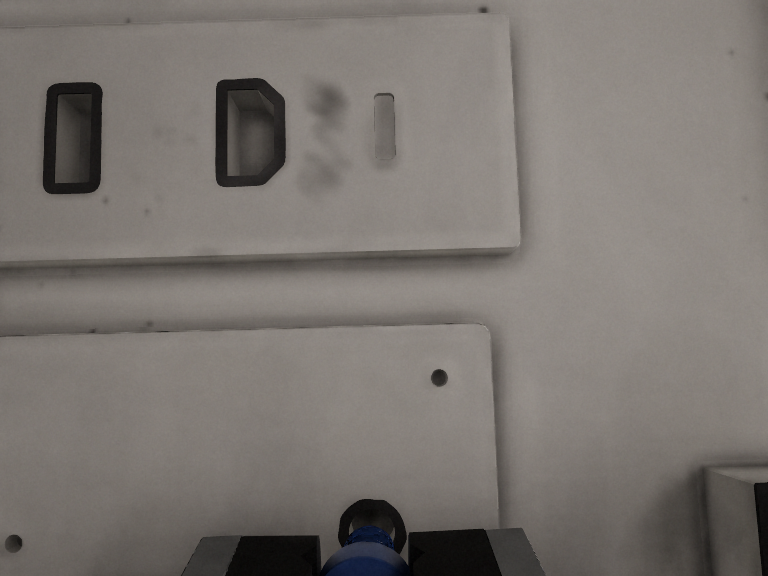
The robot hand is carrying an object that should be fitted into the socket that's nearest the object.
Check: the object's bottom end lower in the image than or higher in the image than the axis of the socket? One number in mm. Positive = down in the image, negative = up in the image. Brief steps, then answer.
Leading end at [369, 551], socket at [371, 532]
Gap along the axis ≈ 20.9 mm
Pushed straight in, it lands at [372, 521]
Its miss has a component of 11.8 px up in the image
Scale that way ≈ 5.44 px/mm
Offset = 11.8 / 5.44 = 2.2 mm
Final answer: -2.2

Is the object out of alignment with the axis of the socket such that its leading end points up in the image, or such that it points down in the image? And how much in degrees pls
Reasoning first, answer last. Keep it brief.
Leading end at [369, 551]
10 mm back along its center line: [367, 568]
If it were straight, that would be at [367, 570]
The difference has a component of 1.6 px up in the image
At about 7.24 px/mm, that's 1.6 / 7.24 = 0.2 mm
Its tail end leans asin(0.2 / 10) = 1° that way, so its leading end points down in the image
Final answer: 1° down
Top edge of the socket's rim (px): [371, 508]
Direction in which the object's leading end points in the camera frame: [0.00, 0.14, 0.99]
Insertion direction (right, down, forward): [0.01, 0.12, 0.99]
